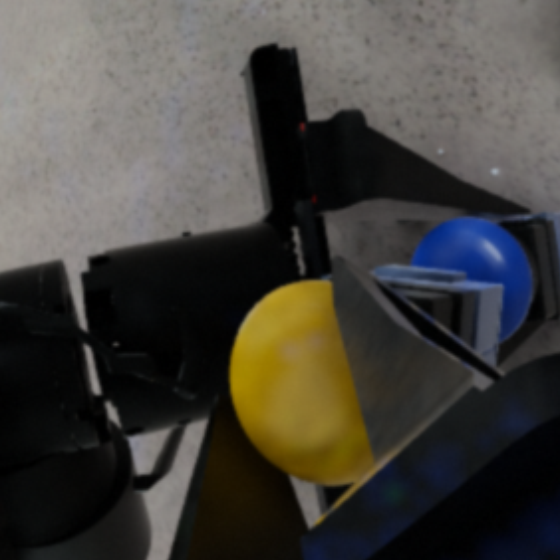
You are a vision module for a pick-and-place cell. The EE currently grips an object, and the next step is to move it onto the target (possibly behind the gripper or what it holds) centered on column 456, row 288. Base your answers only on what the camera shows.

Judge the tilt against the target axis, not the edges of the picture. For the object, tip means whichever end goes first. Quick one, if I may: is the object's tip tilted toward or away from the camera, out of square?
Away
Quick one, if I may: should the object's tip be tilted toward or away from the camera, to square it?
Toward
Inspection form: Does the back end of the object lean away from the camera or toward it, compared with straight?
The back end leans 7° toward the camera.
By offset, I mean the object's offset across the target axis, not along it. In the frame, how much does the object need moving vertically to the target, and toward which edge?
12 mm, toward the top edge
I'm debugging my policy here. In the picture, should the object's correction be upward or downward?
Upward
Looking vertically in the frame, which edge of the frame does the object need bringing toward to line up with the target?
The top edge
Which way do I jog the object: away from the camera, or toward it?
toward
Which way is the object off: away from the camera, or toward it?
away
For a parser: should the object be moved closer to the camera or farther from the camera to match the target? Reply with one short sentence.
It should be moved closer to the camera.
